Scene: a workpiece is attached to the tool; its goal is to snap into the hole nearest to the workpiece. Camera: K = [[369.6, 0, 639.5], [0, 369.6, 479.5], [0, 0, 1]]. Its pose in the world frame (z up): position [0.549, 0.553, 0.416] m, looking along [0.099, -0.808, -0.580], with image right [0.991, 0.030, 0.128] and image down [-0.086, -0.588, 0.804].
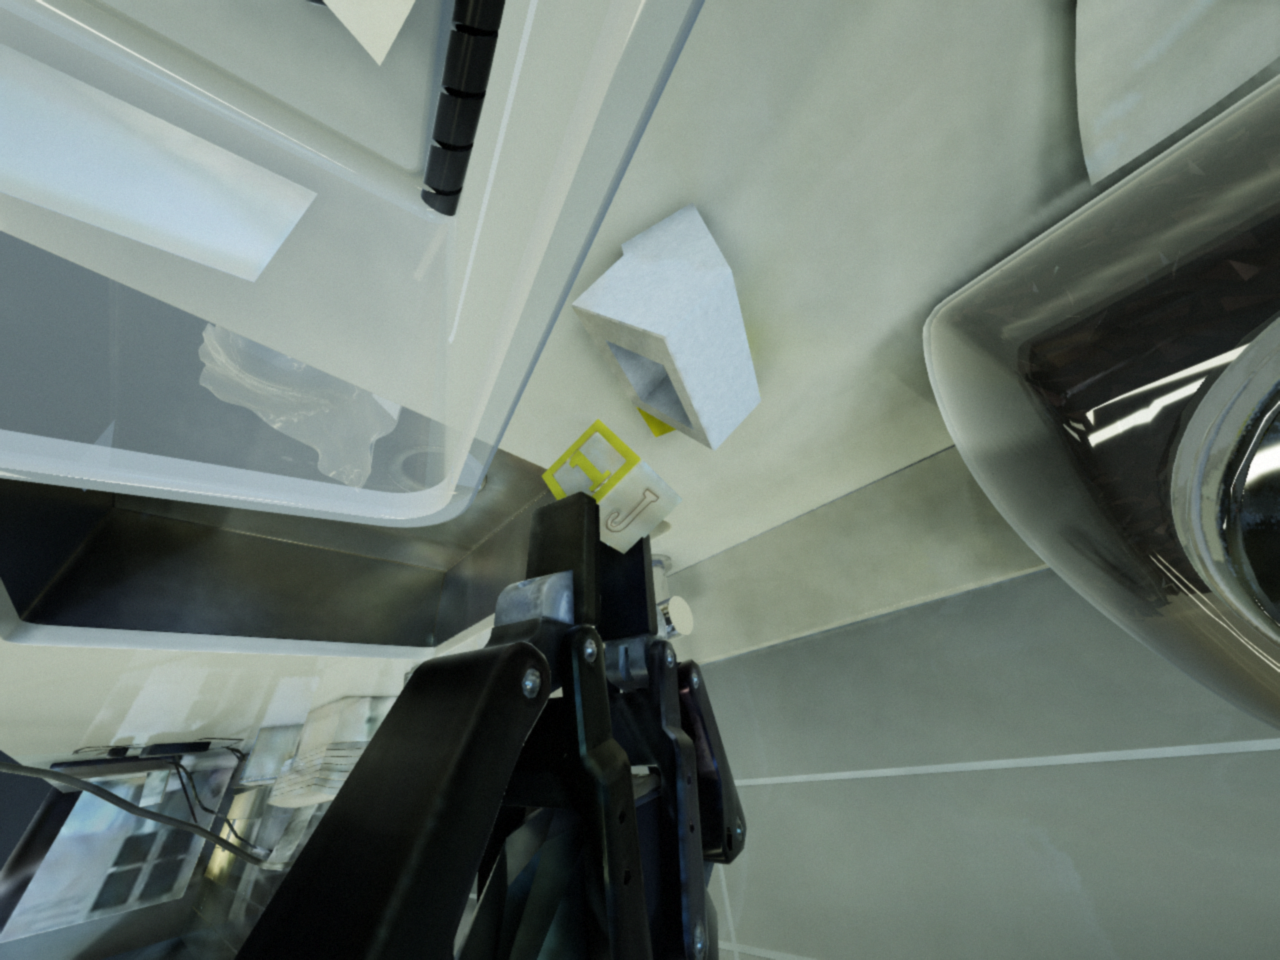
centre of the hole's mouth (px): [650, 385]
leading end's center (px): [641, 459]
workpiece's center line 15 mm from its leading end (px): [612, 489]
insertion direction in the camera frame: [0.68, -0.72, 0.12]
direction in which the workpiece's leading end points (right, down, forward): [0.69, -0.72, -0.03]
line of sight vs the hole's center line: 72 deg
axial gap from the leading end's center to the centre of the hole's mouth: 25.5 mm
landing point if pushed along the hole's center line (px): [688, 409]
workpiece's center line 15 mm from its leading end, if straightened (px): [612, 489]
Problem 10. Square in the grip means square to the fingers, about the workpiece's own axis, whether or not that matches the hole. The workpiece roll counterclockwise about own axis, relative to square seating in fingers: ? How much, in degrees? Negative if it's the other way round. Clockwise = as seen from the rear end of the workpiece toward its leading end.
3
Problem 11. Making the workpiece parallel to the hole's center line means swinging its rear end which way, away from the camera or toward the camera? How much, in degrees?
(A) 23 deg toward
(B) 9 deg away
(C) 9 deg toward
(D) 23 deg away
C
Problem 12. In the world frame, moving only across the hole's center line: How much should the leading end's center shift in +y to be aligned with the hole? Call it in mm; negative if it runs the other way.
-2.1
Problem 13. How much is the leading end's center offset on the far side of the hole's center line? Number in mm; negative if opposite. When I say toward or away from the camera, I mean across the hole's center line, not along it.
-12.1
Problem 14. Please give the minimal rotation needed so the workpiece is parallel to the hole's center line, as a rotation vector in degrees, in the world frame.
[-6, 3, -6]
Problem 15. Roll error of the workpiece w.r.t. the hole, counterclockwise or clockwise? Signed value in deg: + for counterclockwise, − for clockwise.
3
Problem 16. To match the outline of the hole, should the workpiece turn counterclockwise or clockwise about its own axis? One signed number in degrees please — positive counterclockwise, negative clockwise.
-3
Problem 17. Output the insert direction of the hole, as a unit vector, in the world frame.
[0.75, 0.35, -0.56]
